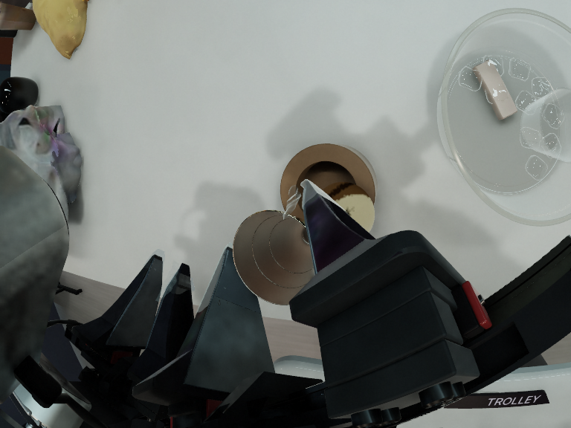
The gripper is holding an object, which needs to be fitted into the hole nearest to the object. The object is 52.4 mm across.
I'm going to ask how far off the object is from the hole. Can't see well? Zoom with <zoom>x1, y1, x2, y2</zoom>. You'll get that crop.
<zoom>220, 110, 470, 360</zoom>
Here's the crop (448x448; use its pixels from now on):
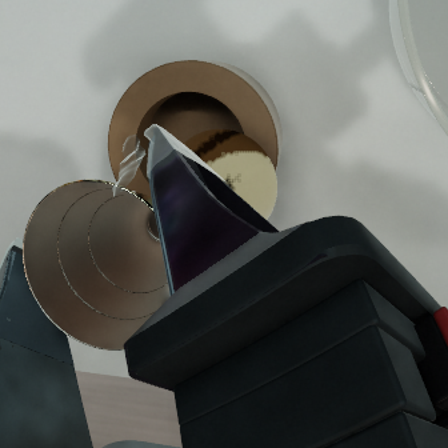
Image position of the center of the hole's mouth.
(189, 149)
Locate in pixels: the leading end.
(221, 186)
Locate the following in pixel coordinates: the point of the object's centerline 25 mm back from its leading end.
(206, 195)
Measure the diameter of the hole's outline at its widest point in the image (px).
114 px
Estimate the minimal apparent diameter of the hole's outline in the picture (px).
109 px
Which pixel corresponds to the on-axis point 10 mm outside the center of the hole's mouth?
(184, 152)
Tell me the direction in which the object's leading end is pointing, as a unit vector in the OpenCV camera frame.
[0.42, -0.16, 0.89]
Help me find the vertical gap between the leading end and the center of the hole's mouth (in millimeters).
3 mm
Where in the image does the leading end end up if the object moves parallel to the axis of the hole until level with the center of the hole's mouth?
(222, 184)
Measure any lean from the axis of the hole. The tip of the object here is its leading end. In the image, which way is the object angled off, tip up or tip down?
Tip down
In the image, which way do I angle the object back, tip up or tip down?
Tip up
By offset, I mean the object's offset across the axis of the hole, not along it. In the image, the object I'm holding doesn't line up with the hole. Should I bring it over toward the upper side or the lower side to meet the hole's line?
upper
